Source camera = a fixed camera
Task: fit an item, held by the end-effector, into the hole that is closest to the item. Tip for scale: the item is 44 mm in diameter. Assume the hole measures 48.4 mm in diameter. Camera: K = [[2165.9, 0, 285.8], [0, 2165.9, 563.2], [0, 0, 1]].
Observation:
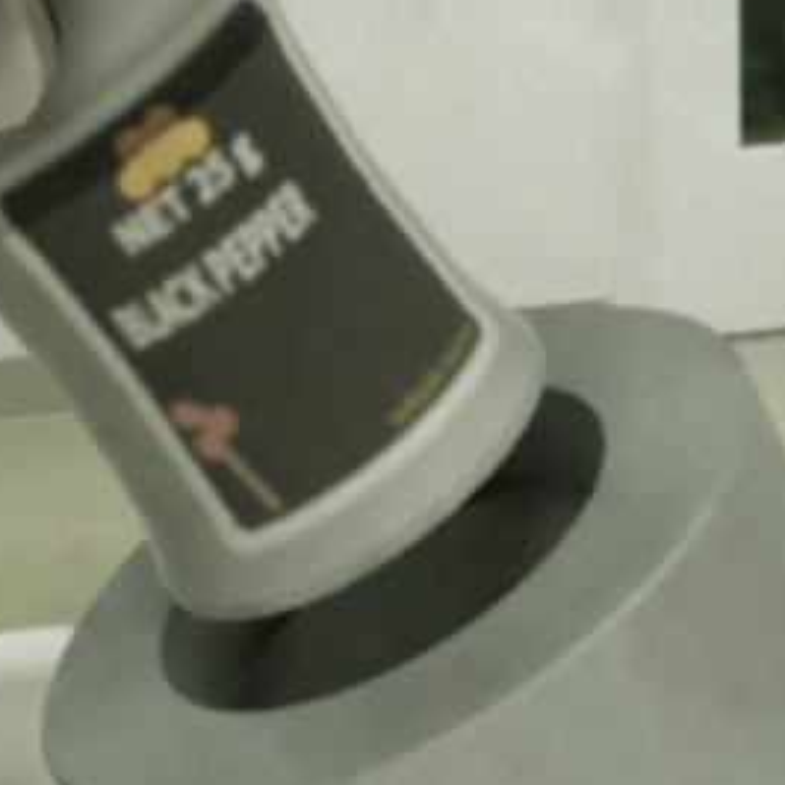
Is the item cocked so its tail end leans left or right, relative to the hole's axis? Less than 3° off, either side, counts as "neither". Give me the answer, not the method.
left
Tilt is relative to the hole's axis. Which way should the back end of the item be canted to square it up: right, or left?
It should be canted right.
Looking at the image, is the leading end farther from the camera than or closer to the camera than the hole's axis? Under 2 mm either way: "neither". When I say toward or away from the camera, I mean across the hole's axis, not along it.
farther
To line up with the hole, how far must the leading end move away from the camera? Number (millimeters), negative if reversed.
-8.6
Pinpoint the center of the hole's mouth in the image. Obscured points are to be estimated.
[375, 539]
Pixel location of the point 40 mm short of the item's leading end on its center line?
[120, 144]
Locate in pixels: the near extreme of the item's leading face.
[408, 552]
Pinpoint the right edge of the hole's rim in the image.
[590, 406]
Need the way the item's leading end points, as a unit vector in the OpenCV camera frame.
[0.55, 0.72, 0.42]
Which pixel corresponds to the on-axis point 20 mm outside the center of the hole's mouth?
[272, 373]
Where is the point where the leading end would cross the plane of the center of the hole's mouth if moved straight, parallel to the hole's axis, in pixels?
[373, 496]
